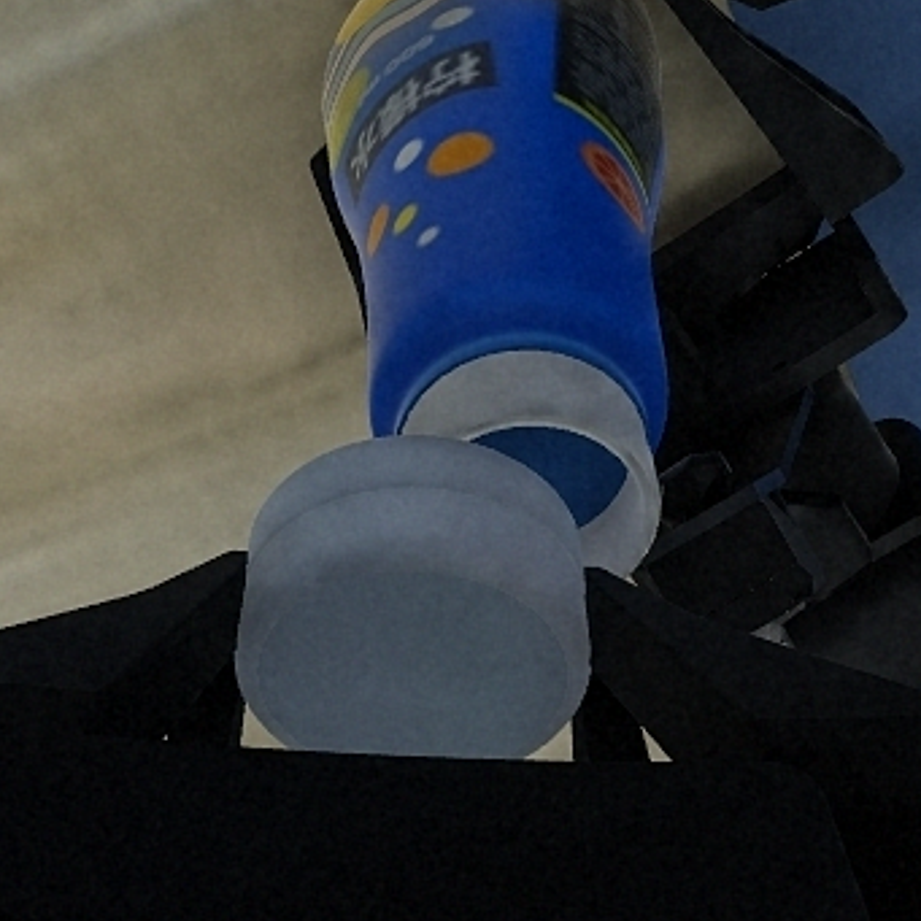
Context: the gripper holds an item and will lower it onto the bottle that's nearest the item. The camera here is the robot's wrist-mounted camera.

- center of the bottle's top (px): (528, 522)
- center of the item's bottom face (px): (414, 562)
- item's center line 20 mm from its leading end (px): (412, 681)
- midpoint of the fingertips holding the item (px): (413, 607)
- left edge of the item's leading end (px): (249, 564)
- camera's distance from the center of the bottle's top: 18.8 cm
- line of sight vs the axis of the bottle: 37.1 degrees
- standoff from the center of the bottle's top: 11.3 mm
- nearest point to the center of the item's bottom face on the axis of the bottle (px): (532, 576)
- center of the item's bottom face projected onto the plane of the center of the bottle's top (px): (416, 508)
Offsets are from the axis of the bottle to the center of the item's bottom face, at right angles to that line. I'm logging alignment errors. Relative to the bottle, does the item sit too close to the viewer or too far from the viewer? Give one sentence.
It sits too close to the viewer.
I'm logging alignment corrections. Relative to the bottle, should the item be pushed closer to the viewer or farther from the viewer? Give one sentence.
It should be pushed farther from the viewer.
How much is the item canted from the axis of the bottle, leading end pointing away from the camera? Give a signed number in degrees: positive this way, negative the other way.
-4.6
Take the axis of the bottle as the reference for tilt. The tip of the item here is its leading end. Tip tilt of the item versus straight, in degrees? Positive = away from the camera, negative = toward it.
-4.6°
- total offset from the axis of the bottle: 14.7 mm
